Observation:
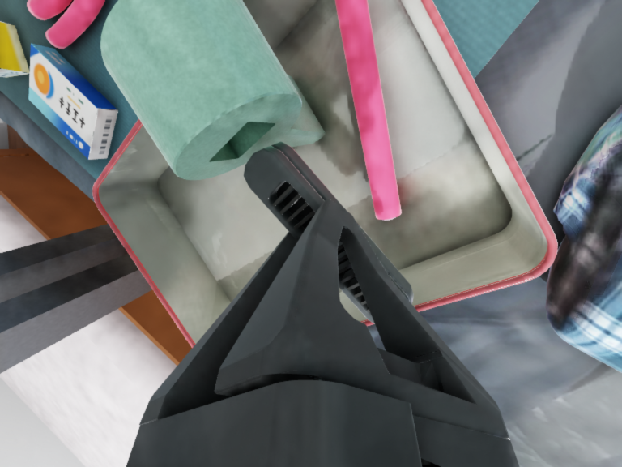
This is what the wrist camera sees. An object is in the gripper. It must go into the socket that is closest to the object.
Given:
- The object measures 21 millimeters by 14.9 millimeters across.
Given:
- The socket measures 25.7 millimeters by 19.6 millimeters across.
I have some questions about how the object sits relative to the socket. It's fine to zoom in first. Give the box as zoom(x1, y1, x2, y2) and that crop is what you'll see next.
zoom(150, 30, 410, 290)
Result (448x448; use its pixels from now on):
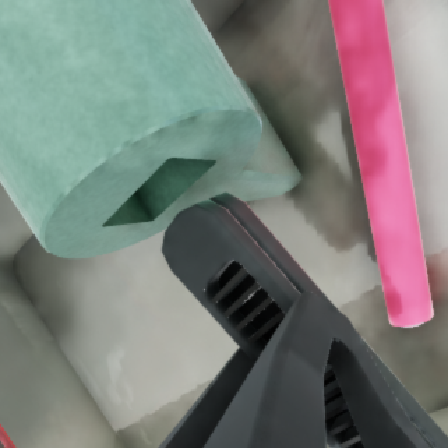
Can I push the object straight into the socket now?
Not yet. Tilt the object's rear end 10 deg to the left, pivoting on its leading end. Turn it 8 deg clockwise, as seen from its rear end. Move the object 3 mm to the left and 3 mm toward the viewer. Then push it straight in.
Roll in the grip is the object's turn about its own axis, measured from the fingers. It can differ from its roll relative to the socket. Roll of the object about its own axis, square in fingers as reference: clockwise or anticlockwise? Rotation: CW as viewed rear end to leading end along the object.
anticlockwise
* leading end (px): (188, 214)
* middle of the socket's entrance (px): (160, 193)
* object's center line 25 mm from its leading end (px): (256, 291)
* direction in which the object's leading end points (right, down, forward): [-0.66, -0.75, -0.09]
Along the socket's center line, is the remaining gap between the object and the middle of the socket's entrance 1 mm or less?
no
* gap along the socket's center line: 7 mm
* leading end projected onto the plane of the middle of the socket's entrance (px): (173, 191)
